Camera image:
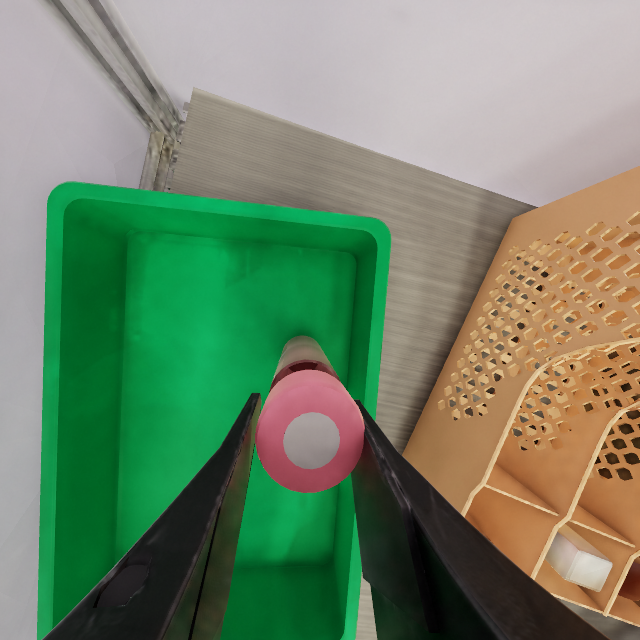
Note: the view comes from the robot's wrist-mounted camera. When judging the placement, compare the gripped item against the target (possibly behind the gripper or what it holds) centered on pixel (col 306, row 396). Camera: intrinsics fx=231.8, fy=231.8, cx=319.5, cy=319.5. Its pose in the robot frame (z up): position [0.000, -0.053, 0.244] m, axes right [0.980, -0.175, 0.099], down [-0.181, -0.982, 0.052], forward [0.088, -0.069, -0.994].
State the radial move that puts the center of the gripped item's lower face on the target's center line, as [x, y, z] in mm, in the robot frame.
[0.2, 3.5, 0.0]
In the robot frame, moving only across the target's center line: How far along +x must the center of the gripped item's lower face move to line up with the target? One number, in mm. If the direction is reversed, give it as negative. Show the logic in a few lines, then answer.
Move right ≈ 0.0 mm, along [1.00, -0.07, 0.00]
Move to the far side ≈ -3.5 mm, along [-0.07, -1.00, 0.00]
x: 0.0 × 1.0 + -3.5 × -0.07 = 0.2 mm
So: 0.2
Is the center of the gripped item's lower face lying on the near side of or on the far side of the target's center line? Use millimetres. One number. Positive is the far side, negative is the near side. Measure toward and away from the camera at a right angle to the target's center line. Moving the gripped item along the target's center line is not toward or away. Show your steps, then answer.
Leading end at [308, 414], target at [306, 396]
Gap along the axis ≈ 15.2 mm
Pushed straight on, it lands at [307, 402]
Its miss has a component of 6.1 px to the far side
Scale that way ≈ 1.75 px/mm
Offset = 6.1 / 1.75 = 3.5 mm
So: 3.5
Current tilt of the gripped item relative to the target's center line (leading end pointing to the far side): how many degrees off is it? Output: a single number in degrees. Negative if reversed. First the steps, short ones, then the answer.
Leading end at [308, 414]
20 mm back along its center line: [311, 434]
If it were straight, that would be at [311, 437]
The difference has a component of 2.7 px to the near side
At about 2.37 px/mm, that's 2.7 / 2.37 = 1.1 mm
Its back end leans asin(1.1 / 20) = 3° that way, so its leading end points to the far side
So: 3
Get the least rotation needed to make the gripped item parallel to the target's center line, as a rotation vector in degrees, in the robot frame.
[3, 0, 0]
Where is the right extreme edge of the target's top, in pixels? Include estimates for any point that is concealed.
[343, 390]
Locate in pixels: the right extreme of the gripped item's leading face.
[352, 408]
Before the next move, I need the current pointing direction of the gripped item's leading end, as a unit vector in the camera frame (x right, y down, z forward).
[-0.10, 0.01, 1.00]
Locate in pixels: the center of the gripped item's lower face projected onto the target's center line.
[307, 407]
